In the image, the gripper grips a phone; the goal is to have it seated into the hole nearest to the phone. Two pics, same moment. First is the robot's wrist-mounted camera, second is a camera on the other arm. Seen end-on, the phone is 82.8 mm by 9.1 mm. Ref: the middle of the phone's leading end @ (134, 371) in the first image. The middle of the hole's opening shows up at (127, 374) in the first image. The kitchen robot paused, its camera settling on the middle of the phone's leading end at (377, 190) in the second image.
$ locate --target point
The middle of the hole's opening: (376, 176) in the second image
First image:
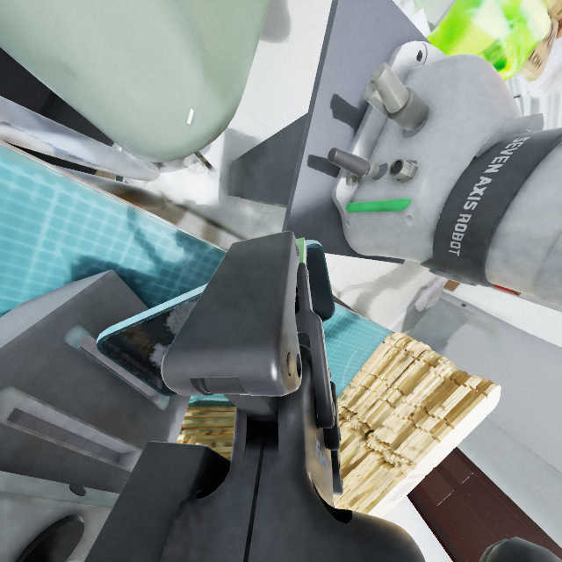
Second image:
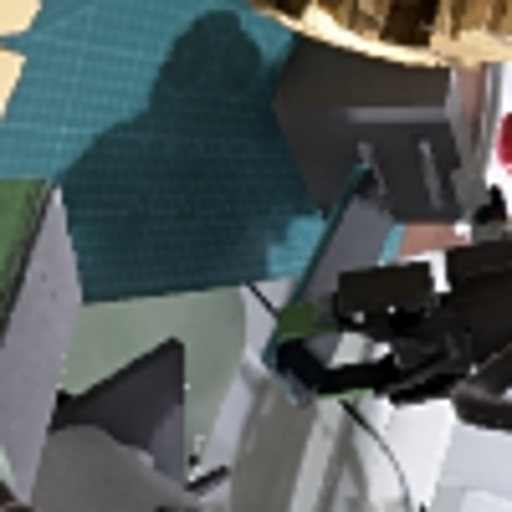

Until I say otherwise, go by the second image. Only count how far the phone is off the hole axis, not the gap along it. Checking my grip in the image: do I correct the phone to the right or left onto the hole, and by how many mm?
Left, 3.1 mm

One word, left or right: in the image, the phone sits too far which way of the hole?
right

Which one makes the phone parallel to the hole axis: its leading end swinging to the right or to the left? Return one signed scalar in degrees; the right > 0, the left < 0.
-13

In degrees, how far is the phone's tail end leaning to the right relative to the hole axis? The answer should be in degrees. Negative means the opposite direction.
-13

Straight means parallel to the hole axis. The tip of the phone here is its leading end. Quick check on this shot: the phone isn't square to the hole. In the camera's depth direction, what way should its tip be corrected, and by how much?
Away from the camera, 5°

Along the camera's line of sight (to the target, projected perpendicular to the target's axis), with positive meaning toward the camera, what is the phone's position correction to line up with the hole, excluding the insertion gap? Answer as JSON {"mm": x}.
{"mm": 2.1}

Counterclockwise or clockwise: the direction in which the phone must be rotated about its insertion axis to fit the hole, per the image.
clockwise

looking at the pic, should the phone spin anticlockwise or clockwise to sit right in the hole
clockwise
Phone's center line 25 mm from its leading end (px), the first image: (166, 356)
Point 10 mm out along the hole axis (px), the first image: (138, 371)
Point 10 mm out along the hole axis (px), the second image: (374, 187)
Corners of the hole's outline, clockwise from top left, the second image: (356, 142), (370, 142), (394, 208), (381, 208)
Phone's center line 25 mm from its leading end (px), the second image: (364, 217)
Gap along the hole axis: 10.3 mm
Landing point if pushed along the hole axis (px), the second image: (380, 178)
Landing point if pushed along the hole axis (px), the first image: (122, 374)
